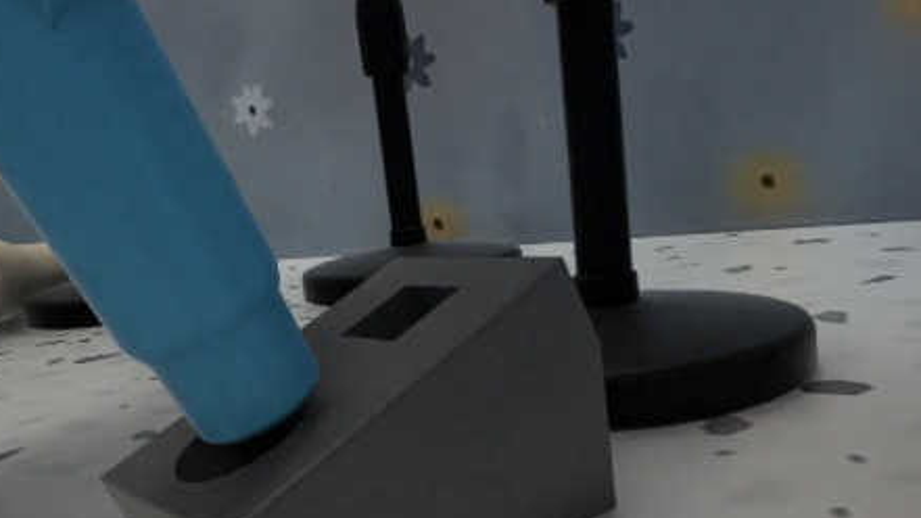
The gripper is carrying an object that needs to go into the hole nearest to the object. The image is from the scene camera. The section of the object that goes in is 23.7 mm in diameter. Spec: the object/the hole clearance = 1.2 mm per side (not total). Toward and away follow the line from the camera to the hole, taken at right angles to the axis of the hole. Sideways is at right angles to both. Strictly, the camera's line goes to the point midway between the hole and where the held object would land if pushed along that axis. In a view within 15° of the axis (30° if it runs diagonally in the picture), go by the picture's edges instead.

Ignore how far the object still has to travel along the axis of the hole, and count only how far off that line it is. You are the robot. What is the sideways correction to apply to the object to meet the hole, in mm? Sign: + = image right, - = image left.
-5 mm
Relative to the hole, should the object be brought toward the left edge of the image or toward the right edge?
It should be brought toward the left edge.
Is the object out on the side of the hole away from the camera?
No
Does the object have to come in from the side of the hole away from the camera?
No
